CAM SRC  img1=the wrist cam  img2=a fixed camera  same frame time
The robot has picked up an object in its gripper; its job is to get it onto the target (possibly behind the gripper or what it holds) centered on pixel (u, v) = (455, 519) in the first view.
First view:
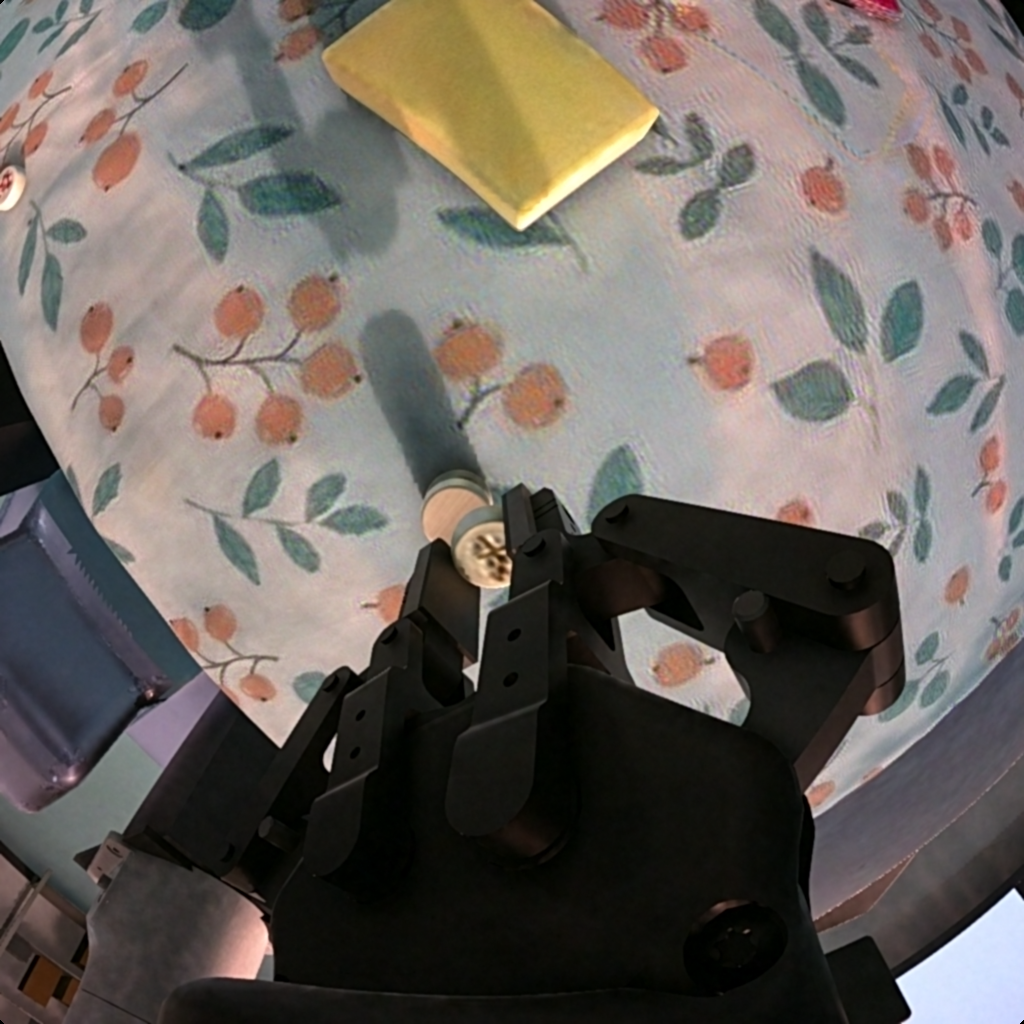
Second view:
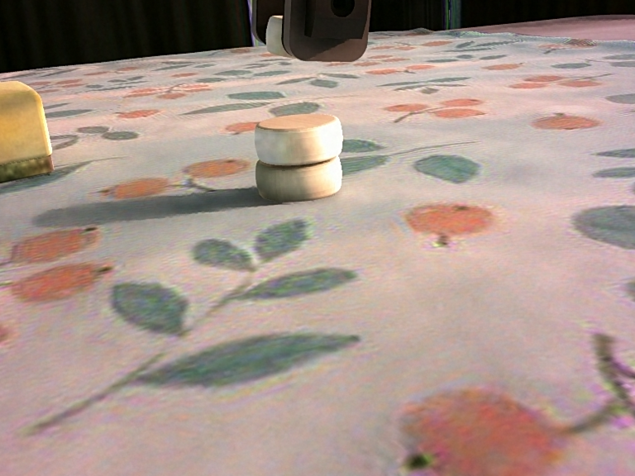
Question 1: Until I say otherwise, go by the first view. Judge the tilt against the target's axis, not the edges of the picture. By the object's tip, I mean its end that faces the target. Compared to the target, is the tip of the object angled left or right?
Left.
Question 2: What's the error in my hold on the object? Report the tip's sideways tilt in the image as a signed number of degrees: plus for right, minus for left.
-4°
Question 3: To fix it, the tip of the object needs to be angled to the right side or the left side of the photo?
It needs to be angled to the right side.
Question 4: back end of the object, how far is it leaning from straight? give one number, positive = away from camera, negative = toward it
+10°
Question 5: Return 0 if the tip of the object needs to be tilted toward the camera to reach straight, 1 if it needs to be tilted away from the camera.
1
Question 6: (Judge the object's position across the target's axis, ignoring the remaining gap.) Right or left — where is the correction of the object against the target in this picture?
Left
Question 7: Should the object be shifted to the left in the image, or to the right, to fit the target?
It should be shifted to the left.
